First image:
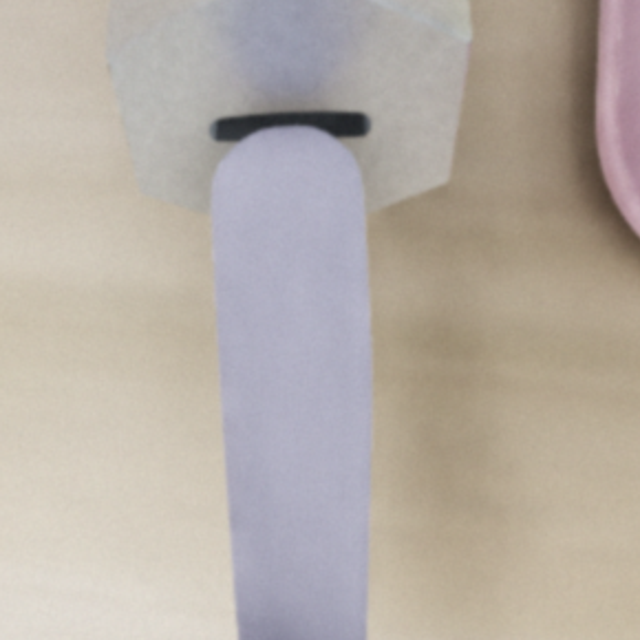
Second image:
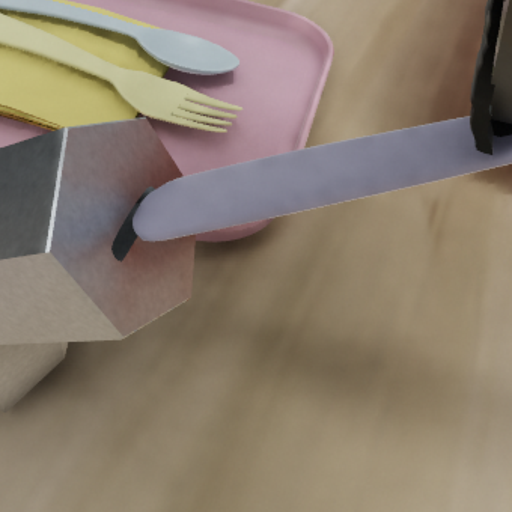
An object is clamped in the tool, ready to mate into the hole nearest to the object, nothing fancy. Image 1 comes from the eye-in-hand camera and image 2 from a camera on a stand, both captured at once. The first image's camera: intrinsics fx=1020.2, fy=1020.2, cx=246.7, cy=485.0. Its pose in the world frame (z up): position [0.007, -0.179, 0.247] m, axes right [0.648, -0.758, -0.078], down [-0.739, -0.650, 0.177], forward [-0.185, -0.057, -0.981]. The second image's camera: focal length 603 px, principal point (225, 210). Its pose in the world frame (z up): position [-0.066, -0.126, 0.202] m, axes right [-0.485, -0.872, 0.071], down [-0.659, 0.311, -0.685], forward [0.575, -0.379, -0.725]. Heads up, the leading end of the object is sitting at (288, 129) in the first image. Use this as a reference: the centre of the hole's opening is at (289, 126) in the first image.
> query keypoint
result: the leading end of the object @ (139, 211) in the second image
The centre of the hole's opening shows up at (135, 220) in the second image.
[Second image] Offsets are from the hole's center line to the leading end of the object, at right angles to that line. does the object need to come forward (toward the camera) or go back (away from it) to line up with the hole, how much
back, 2 mm
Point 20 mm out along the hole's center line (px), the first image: (290, 247)
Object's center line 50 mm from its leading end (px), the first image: (289, 471)
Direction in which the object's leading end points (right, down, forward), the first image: [0.01, -0.92, 0.39]
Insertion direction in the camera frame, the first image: [0.01, -0.92, 0.39]
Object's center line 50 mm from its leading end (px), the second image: (351, 170)
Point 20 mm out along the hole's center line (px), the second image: (207, 207)
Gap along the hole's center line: 3 mm
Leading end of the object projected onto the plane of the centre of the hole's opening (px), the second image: (129, 213)
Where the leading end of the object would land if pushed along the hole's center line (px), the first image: (288, 112)
